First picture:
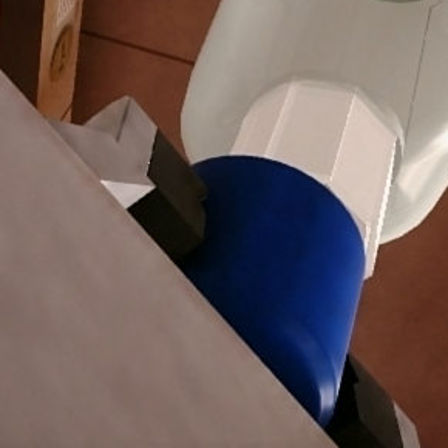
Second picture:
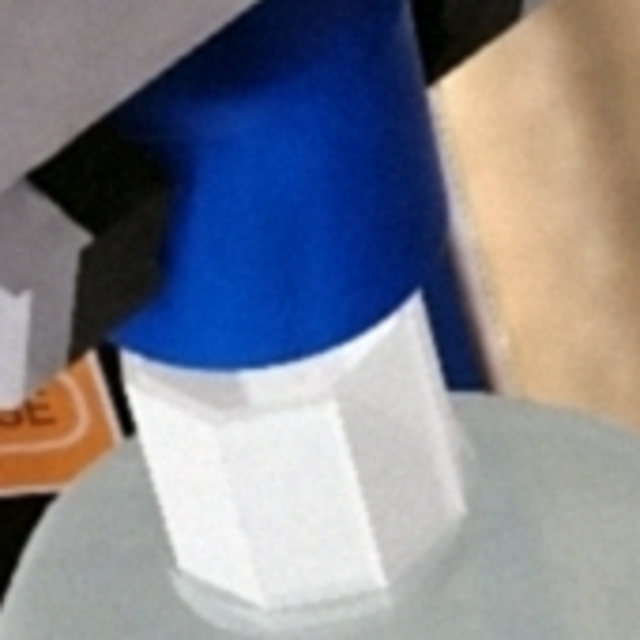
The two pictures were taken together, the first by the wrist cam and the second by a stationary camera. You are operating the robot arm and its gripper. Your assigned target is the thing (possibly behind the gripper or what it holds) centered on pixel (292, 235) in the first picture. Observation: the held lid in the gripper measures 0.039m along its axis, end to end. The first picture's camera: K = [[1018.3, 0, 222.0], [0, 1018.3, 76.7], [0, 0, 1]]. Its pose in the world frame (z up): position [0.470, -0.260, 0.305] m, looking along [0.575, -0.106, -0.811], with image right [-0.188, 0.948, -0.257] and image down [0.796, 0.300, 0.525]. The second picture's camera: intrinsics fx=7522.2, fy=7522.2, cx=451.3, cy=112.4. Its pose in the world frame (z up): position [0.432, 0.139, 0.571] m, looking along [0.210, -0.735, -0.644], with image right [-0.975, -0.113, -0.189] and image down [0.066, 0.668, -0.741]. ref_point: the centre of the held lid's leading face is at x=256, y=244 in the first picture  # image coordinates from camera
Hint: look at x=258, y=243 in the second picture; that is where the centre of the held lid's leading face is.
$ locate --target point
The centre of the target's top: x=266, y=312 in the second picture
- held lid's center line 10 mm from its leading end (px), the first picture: x=237, y=295
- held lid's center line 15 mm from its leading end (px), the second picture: x=224, y=90
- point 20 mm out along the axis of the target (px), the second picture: x=210, y=112
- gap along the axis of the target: 3.3 mm
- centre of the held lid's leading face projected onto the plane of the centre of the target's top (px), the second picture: x=267, y=276
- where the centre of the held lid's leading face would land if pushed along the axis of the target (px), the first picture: x=262, y=228

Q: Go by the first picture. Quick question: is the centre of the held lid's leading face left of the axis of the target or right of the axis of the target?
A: left

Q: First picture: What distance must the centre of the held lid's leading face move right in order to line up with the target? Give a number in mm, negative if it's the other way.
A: 4.0

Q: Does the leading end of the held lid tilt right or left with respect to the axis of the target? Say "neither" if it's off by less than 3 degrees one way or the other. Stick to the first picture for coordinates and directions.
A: neither

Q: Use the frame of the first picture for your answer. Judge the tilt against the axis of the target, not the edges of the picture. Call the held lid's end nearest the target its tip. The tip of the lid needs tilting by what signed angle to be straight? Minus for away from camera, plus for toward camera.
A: +2.2°

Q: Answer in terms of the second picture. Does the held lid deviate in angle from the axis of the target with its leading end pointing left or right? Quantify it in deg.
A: left, 2.4 degrees
